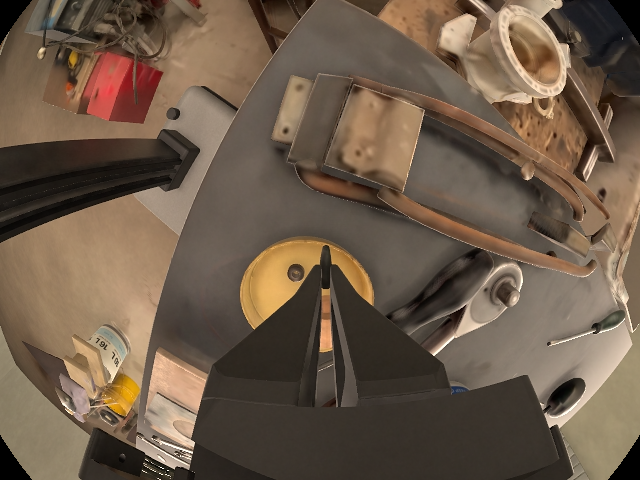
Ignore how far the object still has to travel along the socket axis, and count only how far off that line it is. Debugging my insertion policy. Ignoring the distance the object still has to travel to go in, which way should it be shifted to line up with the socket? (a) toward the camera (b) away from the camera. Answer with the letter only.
b
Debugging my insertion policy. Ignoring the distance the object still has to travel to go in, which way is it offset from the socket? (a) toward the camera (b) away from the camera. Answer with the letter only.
a
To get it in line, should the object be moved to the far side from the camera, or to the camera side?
To the far side from the camera, 4 mm.
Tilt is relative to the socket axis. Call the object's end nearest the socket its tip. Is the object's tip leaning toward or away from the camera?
It's leaning away from the camera.
